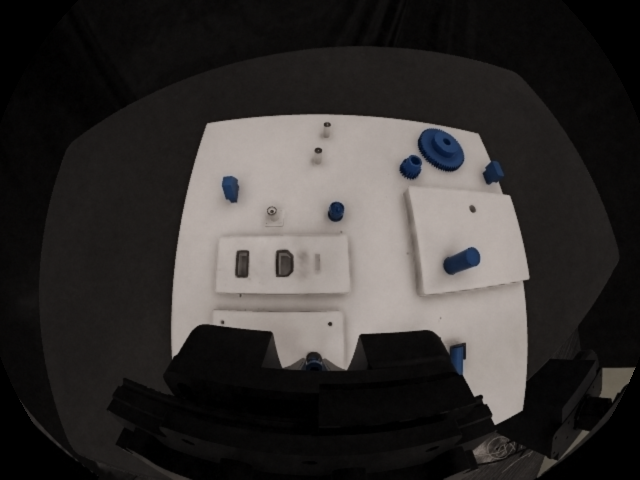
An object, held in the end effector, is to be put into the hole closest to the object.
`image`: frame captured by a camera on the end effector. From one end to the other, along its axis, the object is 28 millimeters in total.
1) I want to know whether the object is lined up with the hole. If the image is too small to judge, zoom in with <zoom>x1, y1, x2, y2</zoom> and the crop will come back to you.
<zoom>270, 320, 370, 420</zoom>
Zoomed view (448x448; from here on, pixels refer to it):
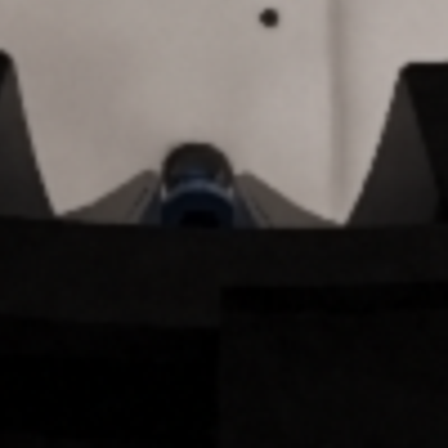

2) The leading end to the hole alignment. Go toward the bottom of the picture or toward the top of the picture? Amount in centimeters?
0.2 cm up
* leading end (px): [197, 192]
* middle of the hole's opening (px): [197, 175]
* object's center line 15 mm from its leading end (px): [196, 209]
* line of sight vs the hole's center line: 11.4°
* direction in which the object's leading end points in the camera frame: [-0.01, 0.32, 0.95]
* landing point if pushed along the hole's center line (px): [197, 184]
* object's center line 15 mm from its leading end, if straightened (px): [198, 211]
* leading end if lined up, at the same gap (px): [197, 182]
